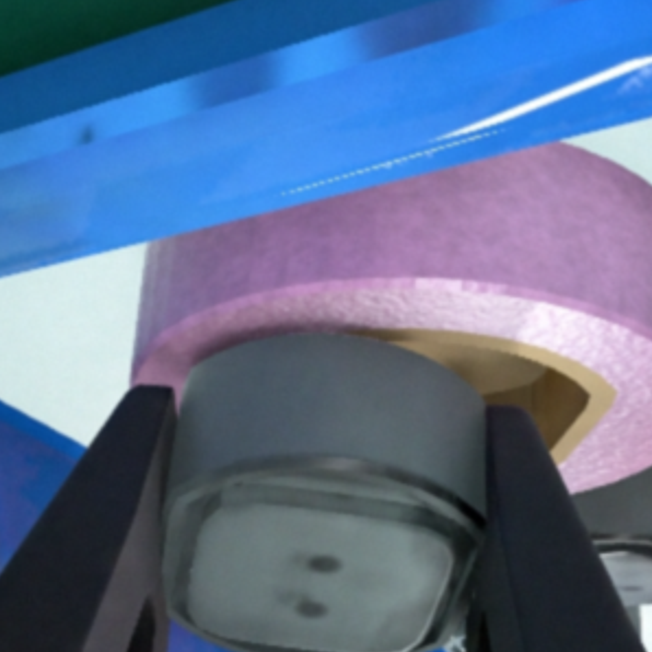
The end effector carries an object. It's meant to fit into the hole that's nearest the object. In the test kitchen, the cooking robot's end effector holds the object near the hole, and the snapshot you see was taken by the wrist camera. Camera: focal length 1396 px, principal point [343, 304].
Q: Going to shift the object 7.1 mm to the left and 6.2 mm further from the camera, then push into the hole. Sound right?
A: No. That move goes the wrong way. Swing the object's back end 17 deg further from the camera, pivoting on its leading end. Move the object 7.1 mm to the right and 6.2 mm further from the camera. Then slide it straight in.
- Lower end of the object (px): [328, 440]
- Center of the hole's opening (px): [414, 417]
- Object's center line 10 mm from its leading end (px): [320, 544]
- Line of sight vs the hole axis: 68 deg
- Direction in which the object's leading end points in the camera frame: [0.05, -0.72, 0.69]
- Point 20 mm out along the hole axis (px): [409, 650]
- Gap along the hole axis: 4.8 mm
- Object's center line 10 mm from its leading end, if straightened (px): [321, 560]
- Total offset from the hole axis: 9.5 mm
